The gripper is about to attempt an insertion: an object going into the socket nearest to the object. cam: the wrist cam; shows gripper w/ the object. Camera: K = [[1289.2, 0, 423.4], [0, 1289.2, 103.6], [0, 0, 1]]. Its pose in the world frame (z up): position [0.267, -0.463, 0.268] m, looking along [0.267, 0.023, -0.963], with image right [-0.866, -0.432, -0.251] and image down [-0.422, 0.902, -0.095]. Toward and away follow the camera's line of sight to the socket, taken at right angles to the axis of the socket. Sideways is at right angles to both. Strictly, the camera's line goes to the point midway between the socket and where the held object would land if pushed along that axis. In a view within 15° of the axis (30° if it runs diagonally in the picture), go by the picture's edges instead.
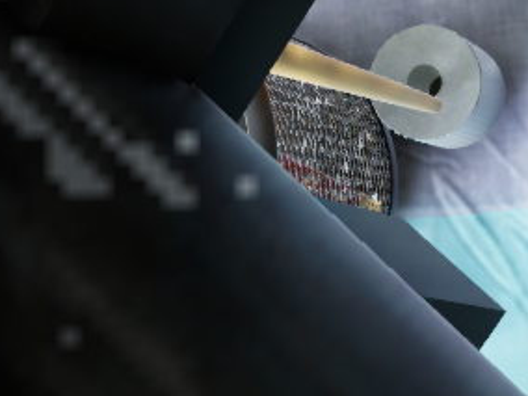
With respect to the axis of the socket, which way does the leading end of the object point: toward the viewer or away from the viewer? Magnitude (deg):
11° toward
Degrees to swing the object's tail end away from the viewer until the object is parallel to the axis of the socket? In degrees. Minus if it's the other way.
-11
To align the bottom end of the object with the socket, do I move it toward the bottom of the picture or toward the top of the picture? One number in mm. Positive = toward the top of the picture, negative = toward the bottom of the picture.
4.2
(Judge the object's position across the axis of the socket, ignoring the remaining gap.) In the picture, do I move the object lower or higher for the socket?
Move it higher in the picture.
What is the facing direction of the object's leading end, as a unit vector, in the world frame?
[-0.19, -0.05, -0.98]
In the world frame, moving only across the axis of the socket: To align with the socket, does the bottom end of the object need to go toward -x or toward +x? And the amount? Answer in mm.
6.6 mm +x
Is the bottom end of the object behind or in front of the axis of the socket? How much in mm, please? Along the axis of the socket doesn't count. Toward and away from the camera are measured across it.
6.4 mm in front
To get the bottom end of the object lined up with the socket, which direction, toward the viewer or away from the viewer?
Away
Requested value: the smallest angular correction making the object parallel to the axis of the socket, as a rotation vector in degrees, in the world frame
[3, -11, 0]
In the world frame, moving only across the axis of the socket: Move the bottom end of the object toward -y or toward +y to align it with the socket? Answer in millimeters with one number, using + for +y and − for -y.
-3.9
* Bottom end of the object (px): [436, 105]
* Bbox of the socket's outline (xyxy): [406, 64, 441, 100]
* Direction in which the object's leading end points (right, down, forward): [0.43, 0.13, 0.89]
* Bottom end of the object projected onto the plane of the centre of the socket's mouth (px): [441, 107]
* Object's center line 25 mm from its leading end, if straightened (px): [408, 95]
